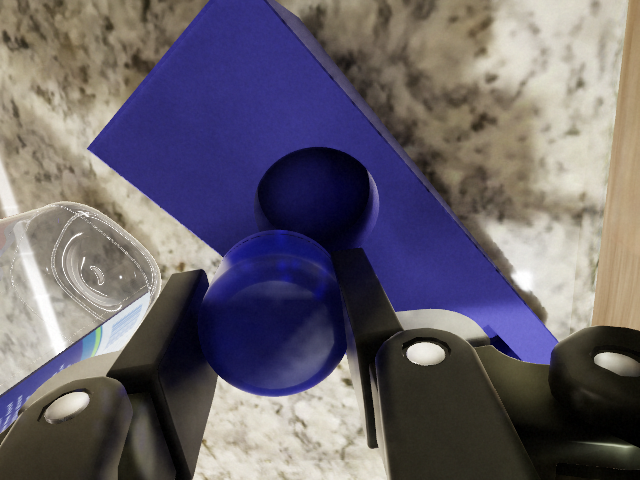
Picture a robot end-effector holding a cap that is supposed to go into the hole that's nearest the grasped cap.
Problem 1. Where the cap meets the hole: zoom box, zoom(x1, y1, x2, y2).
zoom(70, 40, 450, 420)
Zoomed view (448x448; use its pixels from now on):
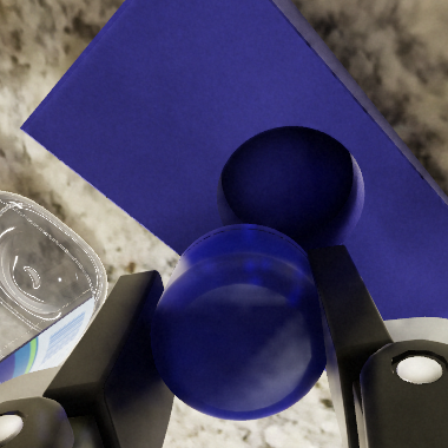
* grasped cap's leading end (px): [245, 295]
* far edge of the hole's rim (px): [292, 263]
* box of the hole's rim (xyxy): [216, 126, 363, 263]
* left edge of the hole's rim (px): [216, 202]
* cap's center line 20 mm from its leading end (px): [242, 343]
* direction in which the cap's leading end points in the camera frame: [-0.07, -0.26, 0.96]
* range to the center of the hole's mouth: 10.1 cm
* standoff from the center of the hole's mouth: 0.013 m
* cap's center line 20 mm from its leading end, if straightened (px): [242, 363]
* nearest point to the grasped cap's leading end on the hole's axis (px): [295, 224]
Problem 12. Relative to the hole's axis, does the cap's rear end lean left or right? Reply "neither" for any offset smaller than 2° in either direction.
neither
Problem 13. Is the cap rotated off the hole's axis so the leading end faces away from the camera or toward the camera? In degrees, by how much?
away, 11°
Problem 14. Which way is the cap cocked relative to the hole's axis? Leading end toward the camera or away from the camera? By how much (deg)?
away, 11°
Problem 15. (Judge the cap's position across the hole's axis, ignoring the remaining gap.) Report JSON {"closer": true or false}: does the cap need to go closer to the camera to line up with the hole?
{"closer": true}
